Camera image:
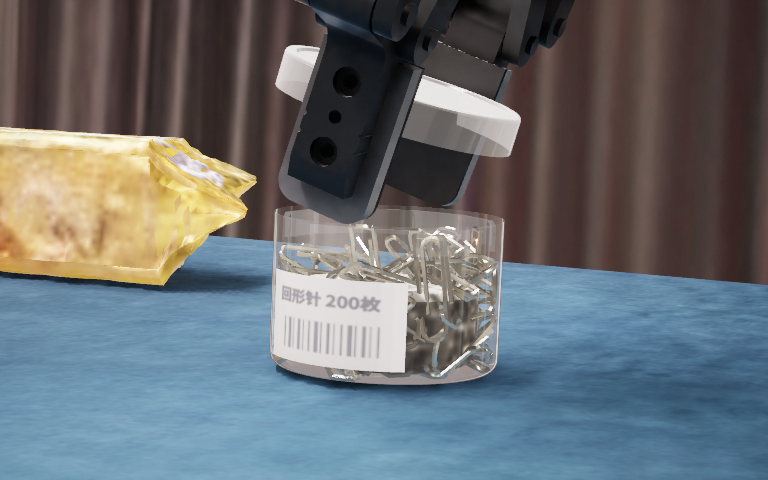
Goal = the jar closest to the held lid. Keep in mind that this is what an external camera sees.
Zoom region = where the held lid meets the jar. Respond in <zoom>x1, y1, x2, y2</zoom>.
<zoom>190, 0, 590, 400</zoom>
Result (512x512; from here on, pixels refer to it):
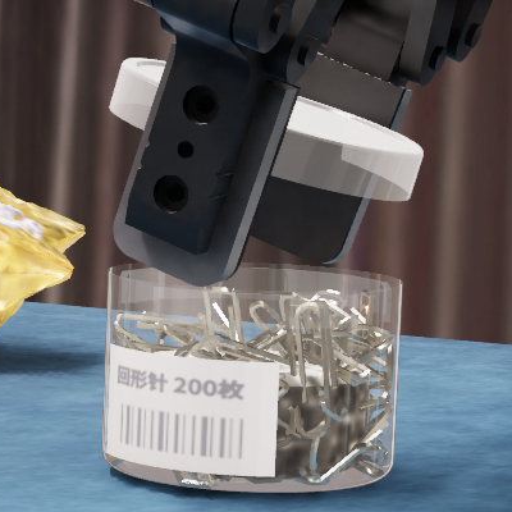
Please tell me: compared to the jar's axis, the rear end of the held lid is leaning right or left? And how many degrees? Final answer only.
right, 14°
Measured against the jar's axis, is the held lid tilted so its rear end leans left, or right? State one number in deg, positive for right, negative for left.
14
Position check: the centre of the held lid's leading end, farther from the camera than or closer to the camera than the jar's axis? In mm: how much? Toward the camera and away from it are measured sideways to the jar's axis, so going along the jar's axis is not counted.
Hard to tell from this view: probably between 6.0 mm closer and 4.0 mm farther. I'd look again from closer, or from another side.
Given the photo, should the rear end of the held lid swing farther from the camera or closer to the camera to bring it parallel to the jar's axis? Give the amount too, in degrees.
farther, 4°
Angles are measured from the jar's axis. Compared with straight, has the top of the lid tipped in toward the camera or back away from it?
It has tipped 4 degrees in toward the camera.
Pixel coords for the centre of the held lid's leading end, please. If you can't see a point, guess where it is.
(260, 151)
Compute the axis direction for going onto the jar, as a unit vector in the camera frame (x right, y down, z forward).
[-0.04, 0.99, 0.11]
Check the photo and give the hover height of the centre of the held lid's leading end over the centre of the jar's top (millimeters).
23.7 mm
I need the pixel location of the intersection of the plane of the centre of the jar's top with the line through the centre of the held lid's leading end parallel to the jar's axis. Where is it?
(254, 280)
